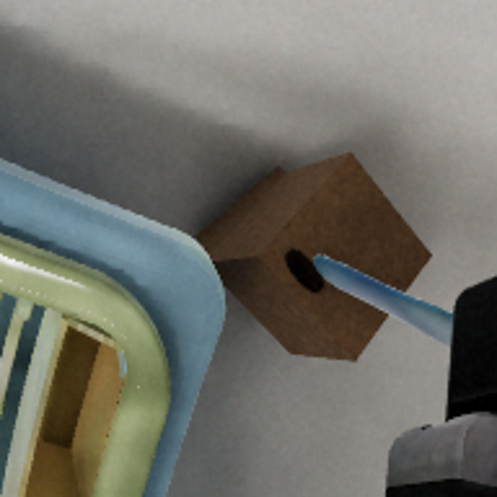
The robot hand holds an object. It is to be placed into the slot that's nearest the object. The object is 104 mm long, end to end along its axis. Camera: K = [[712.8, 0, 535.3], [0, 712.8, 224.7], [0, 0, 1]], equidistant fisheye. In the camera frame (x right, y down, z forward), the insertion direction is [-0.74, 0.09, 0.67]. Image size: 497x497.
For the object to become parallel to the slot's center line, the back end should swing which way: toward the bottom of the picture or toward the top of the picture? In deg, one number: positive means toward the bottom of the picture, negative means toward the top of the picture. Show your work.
Leading end at [318, 265]
50 mm back along its center line: [414, 313]
If it were straight, that would be at [435, 255]
The difference has a component of 55.4 px toward the bottom of the picture
At about 4.65 px/mm, that's 55.4 / 4.65 = 11.9 mm
Its back end leans asin(11.9 / 50) = 14° that way, so its leading end points toward the top of the picture
Answer: -14
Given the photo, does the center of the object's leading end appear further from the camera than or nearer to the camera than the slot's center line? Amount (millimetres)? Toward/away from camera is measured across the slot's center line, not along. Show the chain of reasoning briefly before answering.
Leading end at [318, 265], slot at [304, 271]
Gap along the axis ≈ 20.6 mm
Pushed straight in, it lands at [283, 268]
Its miss has a component of 20.4 px nearer to the camera
Scale that way ≈ 2.91 px/mm
Offset = 20.4 / 2.91 = 7.0 mm
Answer: Nearer, 7.0 mm
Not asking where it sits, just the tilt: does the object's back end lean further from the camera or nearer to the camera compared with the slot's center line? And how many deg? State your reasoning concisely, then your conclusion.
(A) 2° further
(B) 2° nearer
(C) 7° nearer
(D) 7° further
Leading end at [318, 265]
50 mm back along its center line: [414, 313]
If it were straight, that would be at [435, 255]
The difference has a component of 21.1 px nearer to the camera
At about 3.61 px/mm, that's 21.1 / 3.61 = 5.8 mm
Its back end leans asin(5.8 / 50) = 7° that way, so its leading end points further from the camera
Answer: C
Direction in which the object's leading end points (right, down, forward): [-0.66, -0.15, 0.74]
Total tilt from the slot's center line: 15°
